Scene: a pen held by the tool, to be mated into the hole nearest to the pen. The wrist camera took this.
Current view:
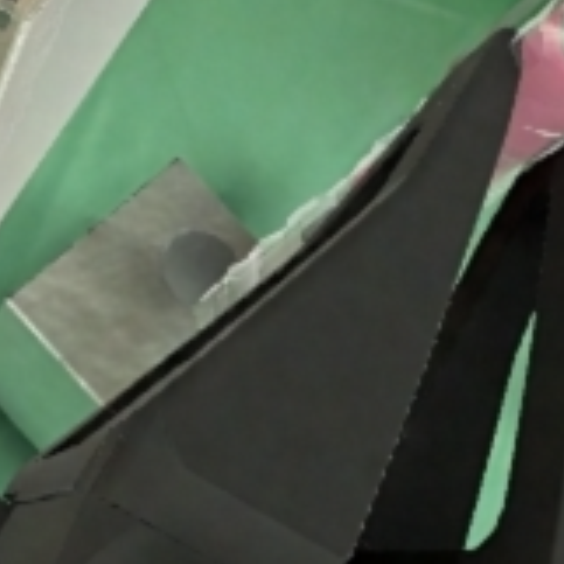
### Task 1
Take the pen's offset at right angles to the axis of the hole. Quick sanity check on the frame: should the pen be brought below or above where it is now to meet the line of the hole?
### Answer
Above

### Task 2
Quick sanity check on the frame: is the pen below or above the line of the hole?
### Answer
Below

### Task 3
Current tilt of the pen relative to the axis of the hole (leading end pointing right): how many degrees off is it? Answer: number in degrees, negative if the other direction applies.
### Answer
2.7

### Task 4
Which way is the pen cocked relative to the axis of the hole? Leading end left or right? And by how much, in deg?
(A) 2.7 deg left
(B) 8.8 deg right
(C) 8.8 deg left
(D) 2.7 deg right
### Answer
D

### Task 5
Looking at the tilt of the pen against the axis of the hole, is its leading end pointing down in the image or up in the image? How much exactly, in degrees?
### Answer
4.4 deg up

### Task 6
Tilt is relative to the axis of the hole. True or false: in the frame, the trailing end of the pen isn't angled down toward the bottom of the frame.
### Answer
False

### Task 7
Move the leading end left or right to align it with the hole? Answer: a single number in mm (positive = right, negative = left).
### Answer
-5.8

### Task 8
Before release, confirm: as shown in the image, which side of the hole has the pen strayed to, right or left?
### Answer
Right

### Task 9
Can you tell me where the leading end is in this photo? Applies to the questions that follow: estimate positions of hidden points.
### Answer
[229, 318]

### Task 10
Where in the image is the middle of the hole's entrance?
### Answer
[201, 269]

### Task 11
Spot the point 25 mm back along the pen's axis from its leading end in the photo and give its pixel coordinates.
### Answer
[269, 290]

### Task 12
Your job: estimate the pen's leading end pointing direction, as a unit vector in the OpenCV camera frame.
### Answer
[-0.22, 0.37, 0.90]

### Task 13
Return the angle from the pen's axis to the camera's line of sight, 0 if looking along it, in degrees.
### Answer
21.8

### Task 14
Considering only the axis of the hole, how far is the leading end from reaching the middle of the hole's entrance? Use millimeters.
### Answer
0.8 mm

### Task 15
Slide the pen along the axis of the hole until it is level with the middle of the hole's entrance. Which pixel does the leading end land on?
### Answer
[228, 319]
